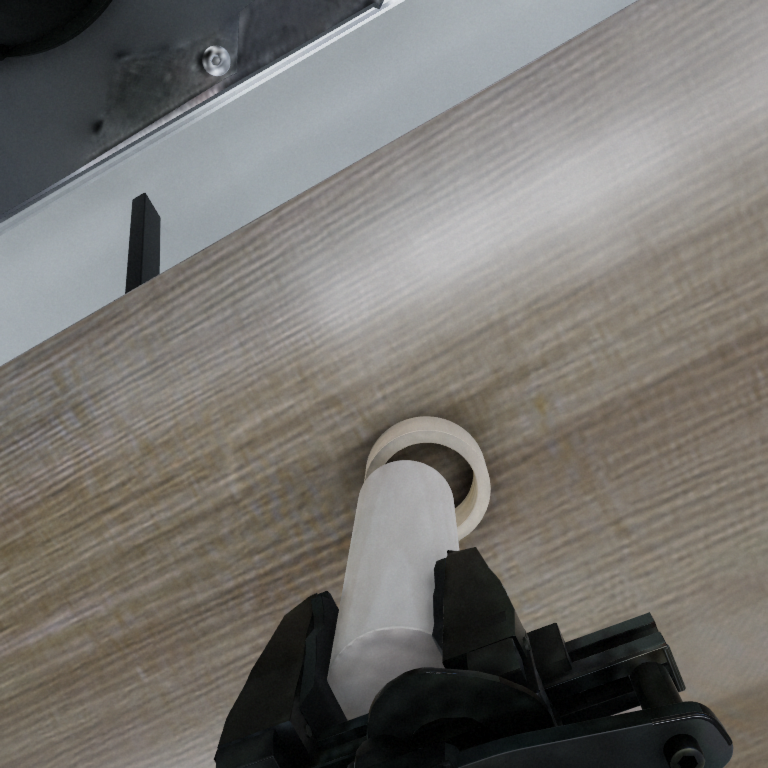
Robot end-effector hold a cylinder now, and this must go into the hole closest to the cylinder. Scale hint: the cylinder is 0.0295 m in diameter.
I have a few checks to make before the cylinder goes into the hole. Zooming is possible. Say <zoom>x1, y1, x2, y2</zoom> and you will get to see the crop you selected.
<zoom>150, 380, 490, 720</zoom>
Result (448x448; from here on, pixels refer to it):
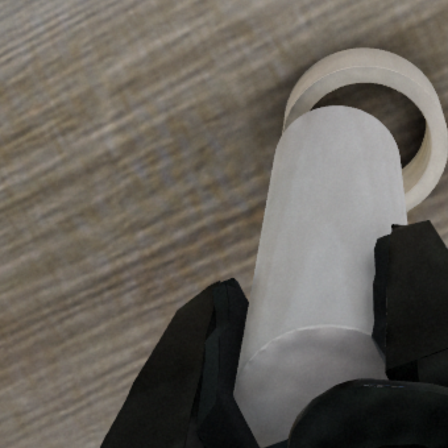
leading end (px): (337, 164)
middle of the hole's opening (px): (365, 146)
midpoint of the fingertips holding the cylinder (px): (331, 310)
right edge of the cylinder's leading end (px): (400, 162)
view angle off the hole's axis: 22°
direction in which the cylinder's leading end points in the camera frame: [0.04, -0.26, 0.96]
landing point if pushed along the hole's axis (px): (337, 144)
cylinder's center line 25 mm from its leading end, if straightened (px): (337, 210)

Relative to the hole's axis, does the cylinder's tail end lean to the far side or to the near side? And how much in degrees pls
1° to the far side

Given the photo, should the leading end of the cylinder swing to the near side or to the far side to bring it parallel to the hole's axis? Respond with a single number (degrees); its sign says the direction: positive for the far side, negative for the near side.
1

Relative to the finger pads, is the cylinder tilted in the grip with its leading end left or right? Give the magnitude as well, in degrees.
0°

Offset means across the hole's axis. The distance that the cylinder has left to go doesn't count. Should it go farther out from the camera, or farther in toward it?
Farther out from the camera, 0.8 mm.

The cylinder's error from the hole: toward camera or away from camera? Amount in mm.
Toward camera, 0.8 mm.
